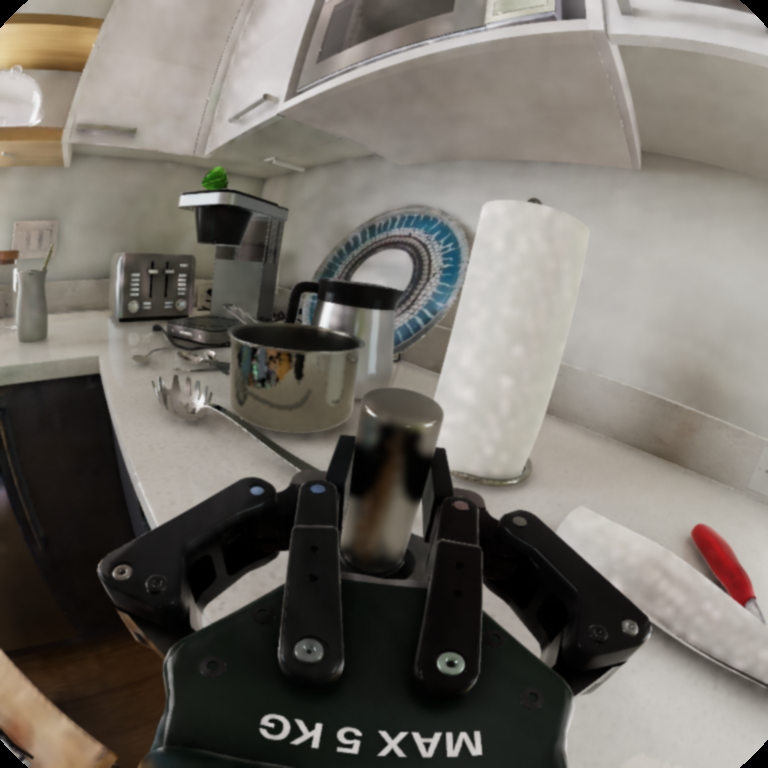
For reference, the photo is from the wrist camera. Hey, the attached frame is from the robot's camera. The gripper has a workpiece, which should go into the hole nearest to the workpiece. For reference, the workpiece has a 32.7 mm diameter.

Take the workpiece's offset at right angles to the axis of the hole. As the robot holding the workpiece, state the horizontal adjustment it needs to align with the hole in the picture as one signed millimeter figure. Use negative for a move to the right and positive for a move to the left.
-5.8 mm
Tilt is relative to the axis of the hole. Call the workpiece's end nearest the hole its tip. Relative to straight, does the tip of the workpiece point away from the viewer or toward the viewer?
away
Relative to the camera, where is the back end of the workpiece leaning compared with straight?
Toward the camera
